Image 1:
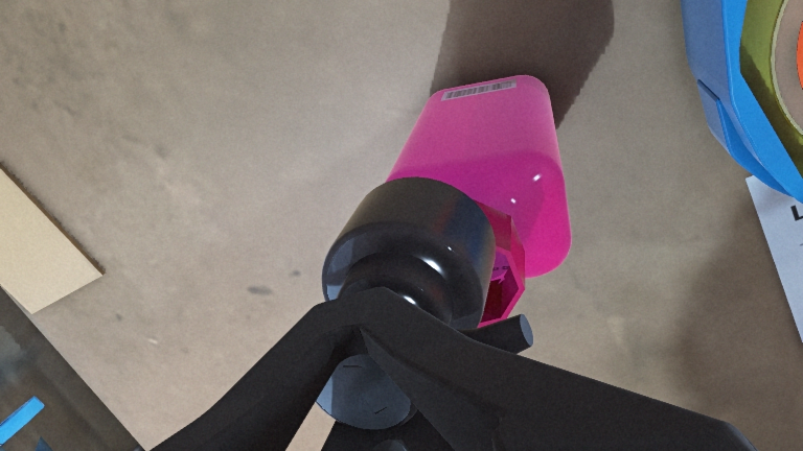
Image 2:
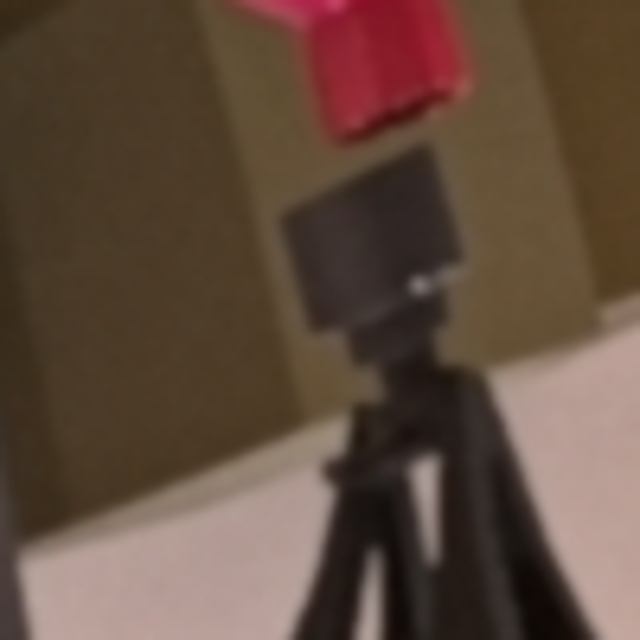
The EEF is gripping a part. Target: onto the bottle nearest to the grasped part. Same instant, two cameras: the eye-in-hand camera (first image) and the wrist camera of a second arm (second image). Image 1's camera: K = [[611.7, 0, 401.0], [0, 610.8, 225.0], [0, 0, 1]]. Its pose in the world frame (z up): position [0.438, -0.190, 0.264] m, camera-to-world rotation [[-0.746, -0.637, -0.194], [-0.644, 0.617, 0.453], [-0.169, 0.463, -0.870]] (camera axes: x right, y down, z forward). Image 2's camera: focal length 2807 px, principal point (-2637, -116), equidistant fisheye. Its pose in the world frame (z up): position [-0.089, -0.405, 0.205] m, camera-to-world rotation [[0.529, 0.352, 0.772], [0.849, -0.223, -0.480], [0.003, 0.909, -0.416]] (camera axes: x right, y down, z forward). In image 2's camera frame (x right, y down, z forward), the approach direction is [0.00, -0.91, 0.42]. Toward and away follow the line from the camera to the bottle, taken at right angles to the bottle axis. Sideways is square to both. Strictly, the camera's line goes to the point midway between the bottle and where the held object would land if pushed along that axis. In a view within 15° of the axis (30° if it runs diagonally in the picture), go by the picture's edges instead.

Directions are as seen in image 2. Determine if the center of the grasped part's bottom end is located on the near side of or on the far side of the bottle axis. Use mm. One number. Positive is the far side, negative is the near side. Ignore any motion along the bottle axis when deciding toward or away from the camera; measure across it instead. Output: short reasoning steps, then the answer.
Image 2: leading end at (354, 181), bottle at (400, 115)
Image 1: leading end at (421, 244), bottle at (465, 284)
Let g be the gap along the axis, d the offset away from image 2's camera, and s the offset to the right in image 2
s ≈ -11.9 mm
In image 2 it looks 7.3 mm out along the axis: 0.99 g + 0.13 d = 7.3
In image 1 it looks -11.7 mm across the axis (right is positive): -0.99 d - 0.11 s = -11.7
Solving: g = 5.6 mm, d = 13.1 mm
=> 13.1
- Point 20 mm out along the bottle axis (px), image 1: (458, 333)
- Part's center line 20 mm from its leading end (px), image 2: (387, 292)
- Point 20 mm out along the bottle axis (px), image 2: (430, 230)
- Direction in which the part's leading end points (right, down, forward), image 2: [-0.09, -0.90, 0.42]
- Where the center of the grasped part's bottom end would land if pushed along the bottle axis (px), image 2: (346, 149)
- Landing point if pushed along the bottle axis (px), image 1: (425, 232)
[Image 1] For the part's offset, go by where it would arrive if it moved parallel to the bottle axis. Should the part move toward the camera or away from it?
away
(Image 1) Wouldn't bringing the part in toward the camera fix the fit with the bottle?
No
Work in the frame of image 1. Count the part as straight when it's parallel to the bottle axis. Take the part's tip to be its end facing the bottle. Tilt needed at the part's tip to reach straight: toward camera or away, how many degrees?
Away, 3°
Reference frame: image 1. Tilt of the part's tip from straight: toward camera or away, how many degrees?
Toward, 3°
